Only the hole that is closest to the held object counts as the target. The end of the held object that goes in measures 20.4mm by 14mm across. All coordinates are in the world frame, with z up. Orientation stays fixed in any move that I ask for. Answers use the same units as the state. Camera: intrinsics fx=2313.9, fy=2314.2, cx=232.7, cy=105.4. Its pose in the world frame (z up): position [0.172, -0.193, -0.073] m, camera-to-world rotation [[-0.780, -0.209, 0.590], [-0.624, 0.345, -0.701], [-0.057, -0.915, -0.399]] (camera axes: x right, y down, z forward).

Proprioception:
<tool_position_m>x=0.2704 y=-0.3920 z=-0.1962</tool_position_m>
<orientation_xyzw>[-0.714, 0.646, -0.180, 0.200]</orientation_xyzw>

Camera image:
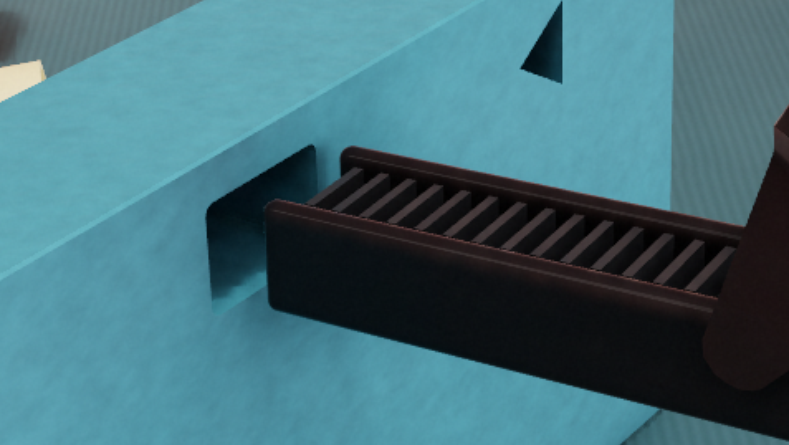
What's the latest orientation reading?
[-0.714, 0.646, -0.180, 0.200]
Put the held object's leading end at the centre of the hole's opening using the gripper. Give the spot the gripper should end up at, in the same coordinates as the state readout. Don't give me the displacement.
x=0.2744 y=-0.3890 z=-0.1965
